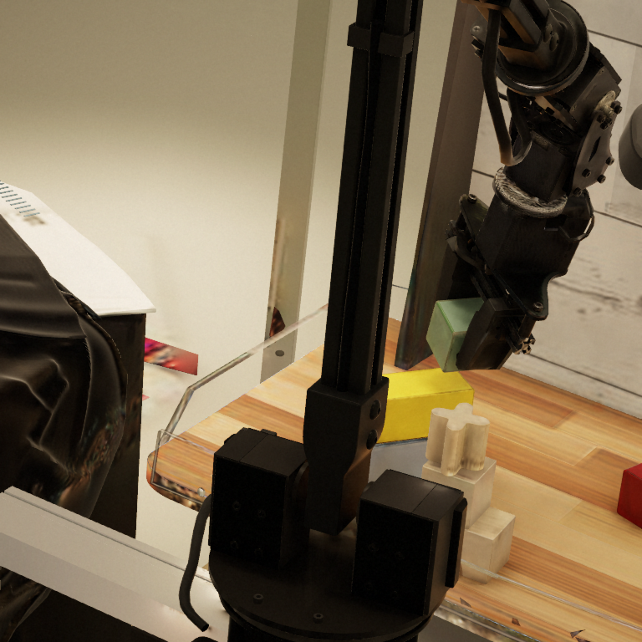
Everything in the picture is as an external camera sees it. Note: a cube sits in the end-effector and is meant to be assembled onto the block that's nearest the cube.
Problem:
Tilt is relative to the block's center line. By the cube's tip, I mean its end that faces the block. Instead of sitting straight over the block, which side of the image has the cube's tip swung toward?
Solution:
Left

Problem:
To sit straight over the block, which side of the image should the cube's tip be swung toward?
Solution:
Right

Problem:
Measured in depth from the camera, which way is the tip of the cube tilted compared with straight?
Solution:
Away from the camera

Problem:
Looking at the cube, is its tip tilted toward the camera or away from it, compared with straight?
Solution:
away

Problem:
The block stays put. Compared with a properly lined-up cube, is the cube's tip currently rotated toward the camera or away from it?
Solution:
The tip is rotated 13° away from the camera.

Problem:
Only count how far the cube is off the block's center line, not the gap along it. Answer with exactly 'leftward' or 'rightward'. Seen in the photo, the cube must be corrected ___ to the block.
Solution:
leftward
